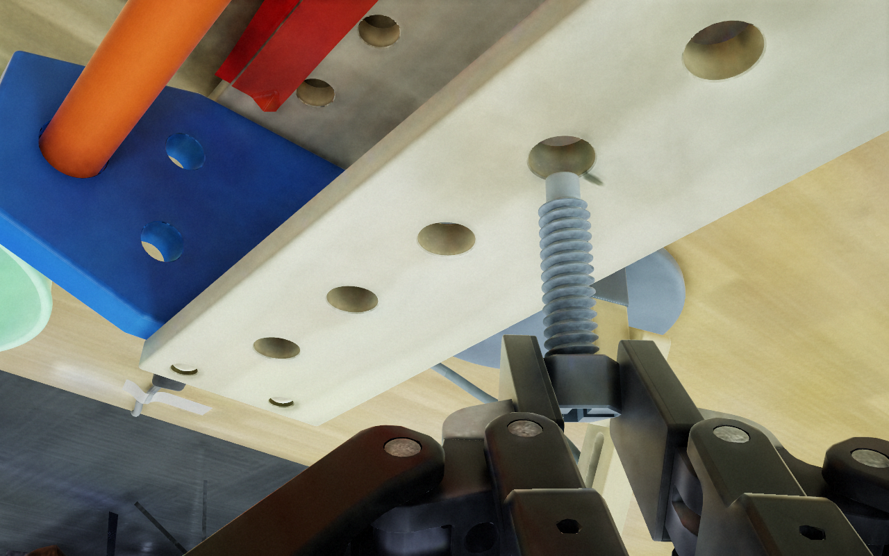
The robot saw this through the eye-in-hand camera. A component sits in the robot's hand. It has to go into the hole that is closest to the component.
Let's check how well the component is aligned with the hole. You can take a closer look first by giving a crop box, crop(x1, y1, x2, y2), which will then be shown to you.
crop(400, 70, 710, 380)
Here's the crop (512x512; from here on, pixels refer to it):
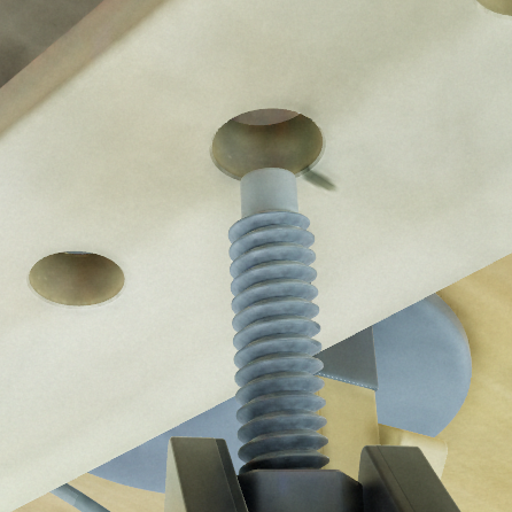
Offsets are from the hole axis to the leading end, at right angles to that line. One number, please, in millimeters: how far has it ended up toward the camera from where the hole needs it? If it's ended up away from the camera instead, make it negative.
-1.8 mm
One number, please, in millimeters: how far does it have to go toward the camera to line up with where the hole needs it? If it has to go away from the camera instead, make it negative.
+1.8 mm
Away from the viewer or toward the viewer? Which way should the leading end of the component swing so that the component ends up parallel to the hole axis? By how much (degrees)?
14.1 deg away
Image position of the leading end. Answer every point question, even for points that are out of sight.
(267, 178)
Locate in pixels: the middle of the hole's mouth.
(267, 147)
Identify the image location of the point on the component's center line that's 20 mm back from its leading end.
(275, 322)
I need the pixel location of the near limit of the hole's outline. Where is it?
(265, 109)
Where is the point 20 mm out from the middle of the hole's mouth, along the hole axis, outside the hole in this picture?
(274, 271)
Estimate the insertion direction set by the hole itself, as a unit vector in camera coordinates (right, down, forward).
[0.03, -0.84, 0.54]
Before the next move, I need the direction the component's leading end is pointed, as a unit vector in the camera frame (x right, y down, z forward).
[-0.01, -0.95, 0.32]
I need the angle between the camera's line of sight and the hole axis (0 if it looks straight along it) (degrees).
49.4
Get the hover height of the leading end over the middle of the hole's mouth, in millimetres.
3.7
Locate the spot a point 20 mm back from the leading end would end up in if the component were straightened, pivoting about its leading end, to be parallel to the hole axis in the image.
(275, 304)
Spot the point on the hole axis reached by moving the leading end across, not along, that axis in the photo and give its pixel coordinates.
(268, 169)
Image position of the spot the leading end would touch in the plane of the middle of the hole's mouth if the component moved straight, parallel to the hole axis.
(266, 156)
